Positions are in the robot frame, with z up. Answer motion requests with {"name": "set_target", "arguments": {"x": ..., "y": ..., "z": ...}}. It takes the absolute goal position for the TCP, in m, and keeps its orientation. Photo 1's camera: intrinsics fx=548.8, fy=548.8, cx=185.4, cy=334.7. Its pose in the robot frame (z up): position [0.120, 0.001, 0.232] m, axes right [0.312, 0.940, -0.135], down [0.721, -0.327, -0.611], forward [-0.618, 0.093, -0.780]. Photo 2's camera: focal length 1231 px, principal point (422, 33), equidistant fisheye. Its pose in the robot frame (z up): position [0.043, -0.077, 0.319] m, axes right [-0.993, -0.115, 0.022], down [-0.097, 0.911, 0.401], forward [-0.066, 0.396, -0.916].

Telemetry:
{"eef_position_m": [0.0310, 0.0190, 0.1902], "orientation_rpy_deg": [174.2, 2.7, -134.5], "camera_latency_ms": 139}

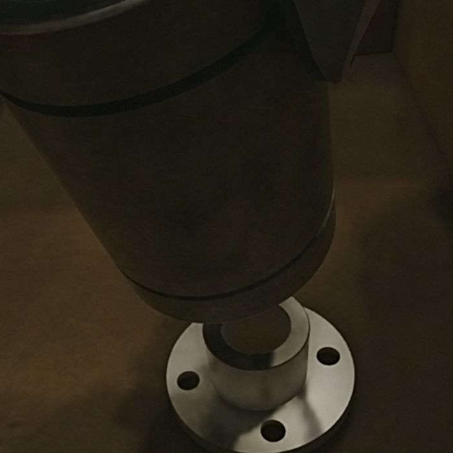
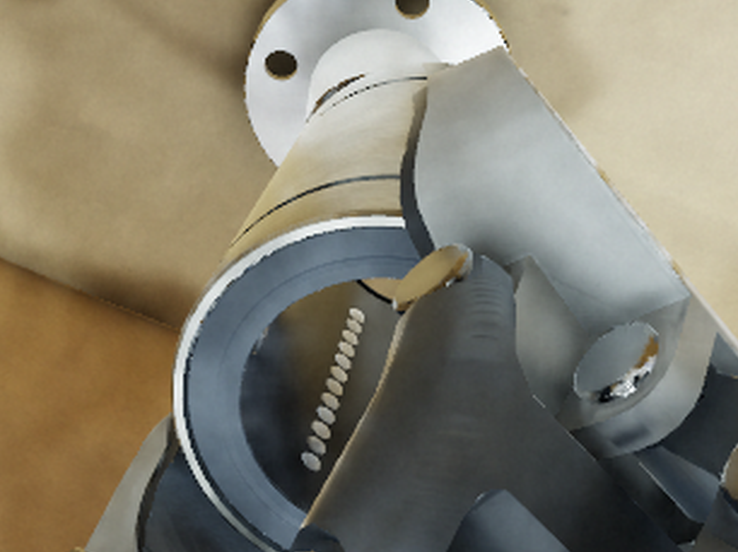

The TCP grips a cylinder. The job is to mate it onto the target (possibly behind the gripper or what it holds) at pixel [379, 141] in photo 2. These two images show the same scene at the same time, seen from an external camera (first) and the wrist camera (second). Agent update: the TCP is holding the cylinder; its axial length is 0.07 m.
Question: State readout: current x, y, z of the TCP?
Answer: [0.0310, 0.0190, 0.1902]
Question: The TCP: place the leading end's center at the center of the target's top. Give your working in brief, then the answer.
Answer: Now at [0.0310, 0.0190, 0.1902]
Move by [0.0091, 0.0032, -0.0280]
x: 0.0310 + 0.0091 = 0.0401
y: 0.0190 + 0.0032 = 0.0222
z: 0.1902 - 0.0280 = 0.1622
Final answer: {"name": "set_target", "arguments": {"x": 0.0401, "y": 0.0222, "z": 0.1622}}
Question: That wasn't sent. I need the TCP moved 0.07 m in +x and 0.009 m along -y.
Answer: {"name": "set_target", "arguments": {"x": 0.1010, "y": 0.0100, "z": 0.1902}}
